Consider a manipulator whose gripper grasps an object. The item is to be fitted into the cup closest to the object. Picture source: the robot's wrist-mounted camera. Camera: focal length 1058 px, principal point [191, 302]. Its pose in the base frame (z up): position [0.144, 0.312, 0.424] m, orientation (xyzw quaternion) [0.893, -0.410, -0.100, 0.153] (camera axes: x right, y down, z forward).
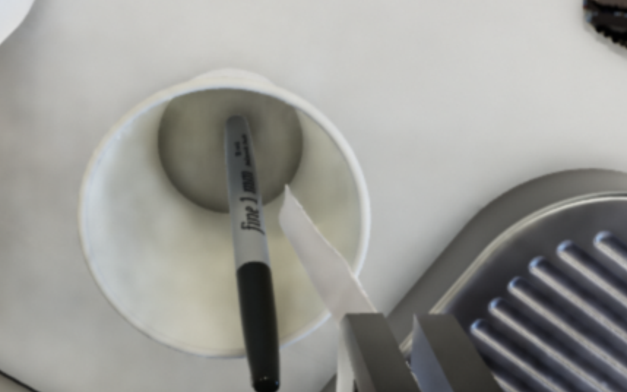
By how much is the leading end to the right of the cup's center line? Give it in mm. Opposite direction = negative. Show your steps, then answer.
Leading end at [286, 209], cup at [222, 226]
Gap along the axis ≈ 0.9 mm
Pushed straight in, it lands at [286, 208]
Its miss has a component of 64.2 px right
Scale that way ≈ 3.32 px/mm
Offset = 64.2 / 3.32 = 19.3 mm
=> 19.3
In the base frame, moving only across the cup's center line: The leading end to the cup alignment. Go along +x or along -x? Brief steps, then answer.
Move right ≈ -19.3 mm, along [0.67, -0.75, 0.00]
Move to the far side ≈ 5.4 mm, along [-0.75, -0.67, 0.00]
x: -19.3 × 0.67 + 5.4 × -0.75 = -17.0 mm
=> -x
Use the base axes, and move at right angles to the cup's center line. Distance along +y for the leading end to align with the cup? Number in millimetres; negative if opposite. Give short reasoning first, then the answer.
Move right ≈ -19.3 mm, along [0.67, -0.75, 0.00]
Move to the far side ≈ 5.4 mm, along [-0.75, -0.67, 0.00]
y: -19.3 × -0.75 + 5.4 × -0.67 = 10.9 mm
=> 10.9
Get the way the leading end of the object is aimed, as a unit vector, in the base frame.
[-0.12, -0.01, -0.99]
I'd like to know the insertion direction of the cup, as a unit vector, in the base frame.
[0.00, 0.00, -1.00]
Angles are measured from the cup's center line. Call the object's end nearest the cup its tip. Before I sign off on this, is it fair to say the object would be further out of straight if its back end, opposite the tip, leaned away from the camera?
No
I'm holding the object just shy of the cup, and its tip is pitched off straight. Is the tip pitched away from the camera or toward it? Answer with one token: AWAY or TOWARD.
AWAY
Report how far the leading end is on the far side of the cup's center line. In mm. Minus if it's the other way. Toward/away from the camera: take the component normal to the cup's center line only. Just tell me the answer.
-5.4
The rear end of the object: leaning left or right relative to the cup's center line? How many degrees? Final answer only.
right, 4°
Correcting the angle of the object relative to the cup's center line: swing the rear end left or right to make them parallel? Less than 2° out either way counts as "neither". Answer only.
left
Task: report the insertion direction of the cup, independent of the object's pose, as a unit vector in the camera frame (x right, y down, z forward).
[0.05, -0.36, 0.93]
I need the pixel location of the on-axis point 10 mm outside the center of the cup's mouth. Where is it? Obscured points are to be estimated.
[221, 236]
